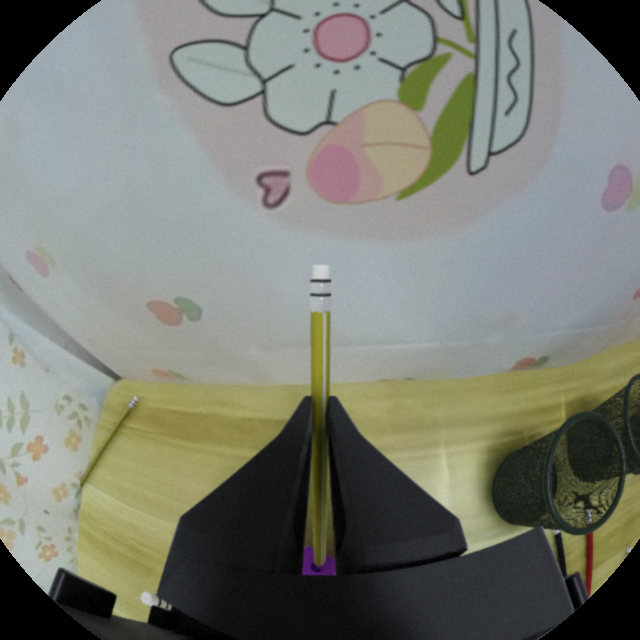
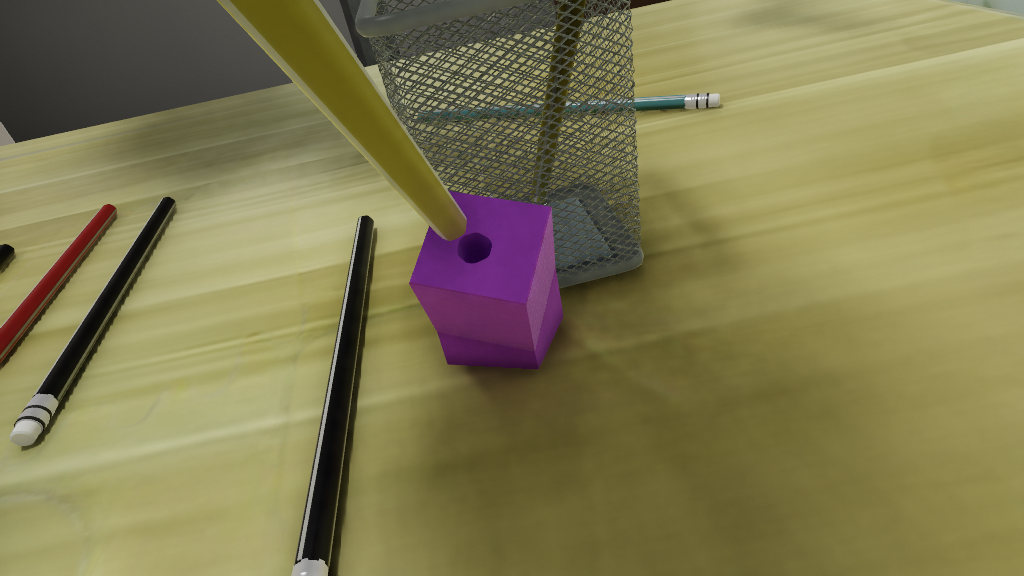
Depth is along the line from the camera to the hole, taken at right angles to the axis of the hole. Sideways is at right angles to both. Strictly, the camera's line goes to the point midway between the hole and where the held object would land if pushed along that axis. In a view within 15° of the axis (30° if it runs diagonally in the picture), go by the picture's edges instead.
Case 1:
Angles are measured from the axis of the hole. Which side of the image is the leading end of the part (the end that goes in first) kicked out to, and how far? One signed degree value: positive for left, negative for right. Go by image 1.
12°
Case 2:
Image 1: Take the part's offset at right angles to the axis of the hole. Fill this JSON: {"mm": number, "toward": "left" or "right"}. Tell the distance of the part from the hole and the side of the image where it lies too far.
{"mm": 3, "toward": "right"}
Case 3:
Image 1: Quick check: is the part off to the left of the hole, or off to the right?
It's off to the right.
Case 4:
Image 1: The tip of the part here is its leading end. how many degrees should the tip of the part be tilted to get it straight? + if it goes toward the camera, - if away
-11°
